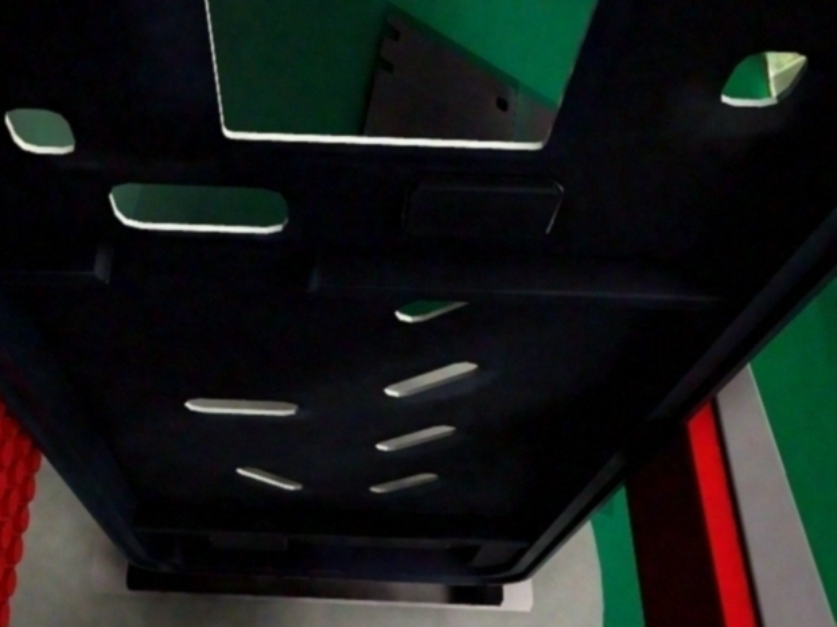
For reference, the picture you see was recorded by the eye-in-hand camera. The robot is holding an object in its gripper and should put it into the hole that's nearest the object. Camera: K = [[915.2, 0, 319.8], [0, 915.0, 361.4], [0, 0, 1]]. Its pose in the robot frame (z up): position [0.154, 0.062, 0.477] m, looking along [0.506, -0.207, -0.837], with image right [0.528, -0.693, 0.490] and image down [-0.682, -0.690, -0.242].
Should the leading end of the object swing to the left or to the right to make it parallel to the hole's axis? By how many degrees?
Left, 10.7°
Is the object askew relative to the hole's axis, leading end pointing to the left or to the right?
Right
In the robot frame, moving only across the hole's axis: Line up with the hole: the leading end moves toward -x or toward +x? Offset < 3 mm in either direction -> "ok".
ok
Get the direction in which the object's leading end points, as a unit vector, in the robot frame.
[0.16, -0.48, -0.86]
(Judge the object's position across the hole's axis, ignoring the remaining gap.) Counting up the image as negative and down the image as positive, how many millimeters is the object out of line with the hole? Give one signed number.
-2 mm
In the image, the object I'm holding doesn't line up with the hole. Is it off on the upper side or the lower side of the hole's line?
upper
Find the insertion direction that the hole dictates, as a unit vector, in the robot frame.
[0.14, -0.28, -0.95]
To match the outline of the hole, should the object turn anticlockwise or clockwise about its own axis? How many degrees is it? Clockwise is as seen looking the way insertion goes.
Anticlockwise, 1.4°
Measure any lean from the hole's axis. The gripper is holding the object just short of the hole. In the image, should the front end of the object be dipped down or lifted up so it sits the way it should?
up
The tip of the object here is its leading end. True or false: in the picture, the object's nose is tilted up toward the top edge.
False
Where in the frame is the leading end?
(328, 559)
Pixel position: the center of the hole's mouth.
(321, 573)
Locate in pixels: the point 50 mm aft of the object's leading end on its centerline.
(334, 478)
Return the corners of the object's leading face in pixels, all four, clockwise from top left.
(158, 532), (500, 546), (502, 587), (154, 573)
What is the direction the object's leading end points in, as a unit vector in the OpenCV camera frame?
[-0.01, 0.43, 0.90]
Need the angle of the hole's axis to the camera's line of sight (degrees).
13.1°
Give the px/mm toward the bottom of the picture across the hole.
5.1
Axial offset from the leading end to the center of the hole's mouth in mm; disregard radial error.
Unclear when looking along the axis: about 0 to 13 mm. A look from the side would help.
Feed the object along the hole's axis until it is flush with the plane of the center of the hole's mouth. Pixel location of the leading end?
(321, 564)
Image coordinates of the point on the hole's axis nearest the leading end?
(329, 569)
